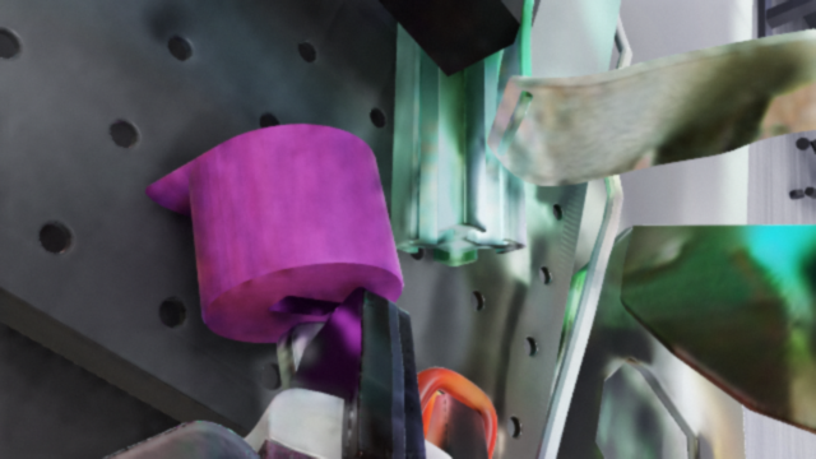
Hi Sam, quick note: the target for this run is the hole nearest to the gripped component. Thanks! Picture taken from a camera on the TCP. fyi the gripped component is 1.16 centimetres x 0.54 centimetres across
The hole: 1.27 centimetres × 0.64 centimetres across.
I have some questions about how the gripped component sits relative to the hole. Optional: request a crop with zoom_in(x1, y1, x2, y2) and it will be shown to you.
zoom_in(220, 280, 350, 410)
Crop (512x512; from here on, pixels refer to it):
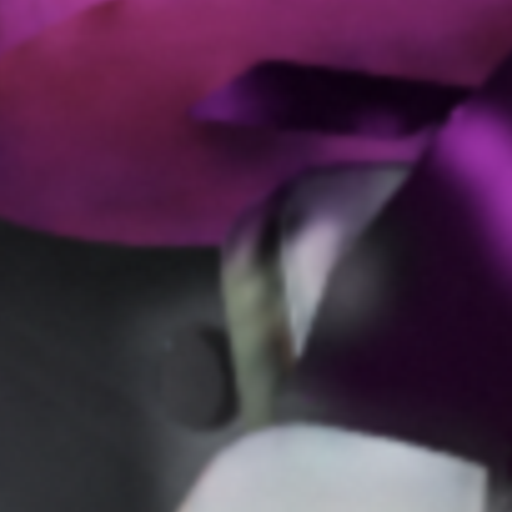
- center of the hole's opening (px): [335, 102]
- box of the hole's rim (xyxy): [177, 57, 488, 142]
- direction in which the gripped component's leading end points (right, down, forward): [-0.20, -0.92, 0.33]
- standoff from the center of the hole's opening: 1.2 mm
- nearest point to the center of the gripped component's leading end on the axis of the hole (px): [339, 126]
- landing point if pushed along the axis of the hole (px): [336, 149]

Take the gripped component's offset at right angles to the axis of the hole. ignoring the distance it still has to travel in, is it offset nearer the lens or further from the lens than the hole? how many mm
further from the lens, 6.0 mm

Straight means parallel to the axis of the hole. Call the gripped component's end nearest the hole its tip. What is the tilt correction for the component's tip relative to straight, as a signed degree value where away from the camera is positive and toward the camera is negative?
+6°

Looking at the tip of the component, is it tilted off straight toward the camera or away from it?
Toward

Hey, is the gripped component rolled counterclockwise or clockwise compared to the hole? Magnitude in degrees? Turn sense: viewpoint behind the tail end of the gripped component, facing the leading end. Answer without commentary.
10 deg counterclockwise
